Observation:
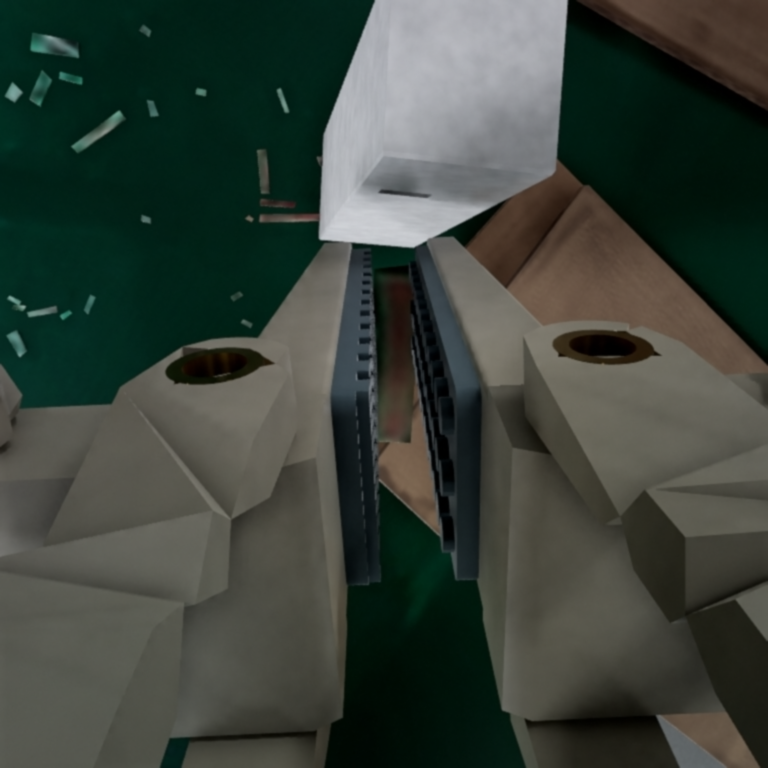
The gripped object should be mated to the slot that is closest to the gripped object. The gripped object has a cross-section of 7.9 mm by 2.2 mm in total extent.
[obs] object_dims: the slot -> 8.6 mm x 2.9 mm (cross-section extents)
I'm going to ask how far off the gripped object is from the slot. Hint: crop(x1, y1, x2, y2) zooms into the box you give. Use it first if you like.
crop(230, 120, 590, 480)
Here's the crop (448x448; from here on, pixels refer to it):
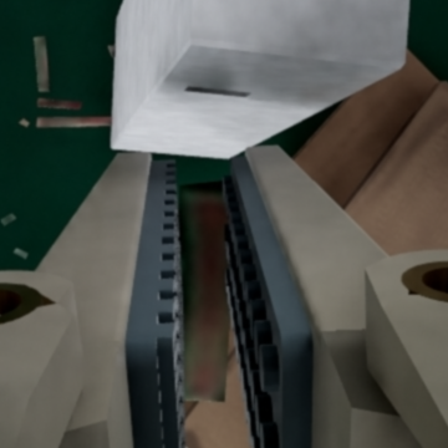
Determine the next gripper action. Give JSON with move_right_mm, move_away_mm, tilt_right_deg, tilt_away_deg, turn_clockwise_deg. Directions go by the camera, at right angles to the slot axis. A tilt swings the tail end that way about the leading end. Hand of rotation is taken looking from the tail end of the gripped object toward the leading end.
{"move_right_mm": 0.5, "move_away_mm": 0.0, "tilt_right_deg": 0, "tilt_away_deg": 6, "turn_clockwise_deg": 12}
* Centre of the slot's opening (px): (217, 92)
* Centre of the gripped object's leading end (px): (209, 178)
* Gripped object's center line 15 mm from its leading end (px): (203, 290)
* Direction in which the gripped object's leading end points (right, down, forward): [0.05, -1.00, 0.03]
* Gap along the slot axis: 11.4 mm
